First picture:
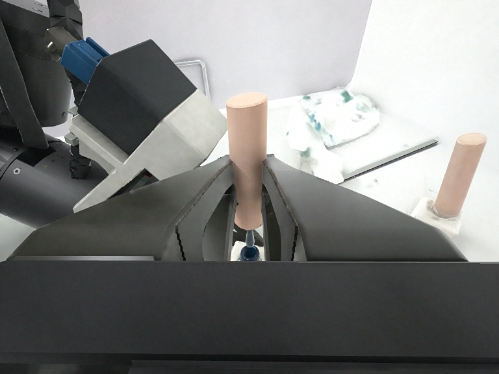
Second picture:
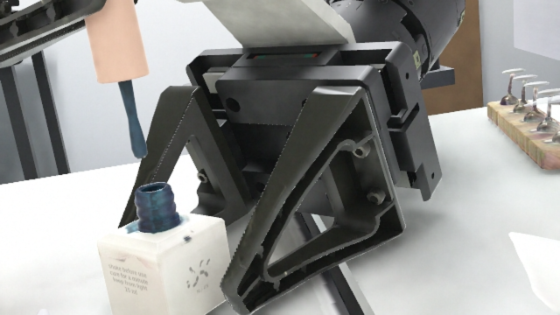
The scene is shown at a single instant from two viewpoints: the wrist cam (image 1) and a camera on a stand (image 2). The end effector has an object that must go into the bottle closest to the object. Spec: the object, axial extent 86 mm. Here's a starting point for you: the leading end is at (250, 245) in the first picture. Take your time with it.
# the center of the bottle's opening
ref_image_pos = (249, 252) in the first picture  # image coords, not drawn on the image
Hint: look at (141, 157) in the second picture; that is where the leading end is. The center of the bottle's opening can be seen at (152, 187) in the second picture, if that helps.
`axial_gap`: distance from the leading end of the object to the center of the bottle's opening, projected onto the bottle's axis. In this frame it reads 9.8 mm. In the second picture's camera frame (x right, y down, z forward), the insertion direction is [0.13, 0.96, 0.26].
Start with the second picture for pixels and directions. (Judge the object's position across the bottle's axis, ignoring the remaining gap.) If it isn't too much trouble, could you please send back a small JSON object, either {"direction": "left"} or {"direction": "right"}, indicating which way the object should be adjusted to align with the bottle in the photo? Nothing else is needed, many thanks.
{"direction": "right"}

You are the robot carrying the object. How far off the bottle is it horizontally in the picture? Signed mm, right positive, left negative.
-1.5 mm

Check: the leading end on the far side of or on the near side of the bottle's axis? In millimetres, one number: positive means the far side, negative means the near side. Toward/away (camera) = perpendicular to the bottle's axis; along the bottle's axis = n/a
0.8

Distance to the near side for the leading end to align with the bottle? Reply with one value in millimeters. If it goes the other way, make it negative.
0.8

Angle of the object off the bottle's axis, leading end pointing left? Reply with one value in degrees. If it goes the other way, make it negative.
-1

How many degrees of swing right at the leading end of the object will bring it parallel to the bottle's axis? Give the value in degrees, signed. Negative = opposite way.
-1
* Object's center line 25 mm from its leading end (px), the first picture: (249, 217)
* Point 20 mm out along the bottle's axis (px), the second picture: (140, 125)
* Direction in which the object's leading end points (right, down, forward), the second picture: [0.15, 0.96, 0.25]
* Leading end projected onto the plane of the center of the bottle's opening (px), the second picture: (147, 187)
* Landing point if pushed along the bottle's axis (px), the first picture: (250, 254)

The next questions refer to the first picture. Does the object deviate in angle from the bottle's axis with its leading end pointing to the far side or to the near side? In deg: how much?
1° to the far side
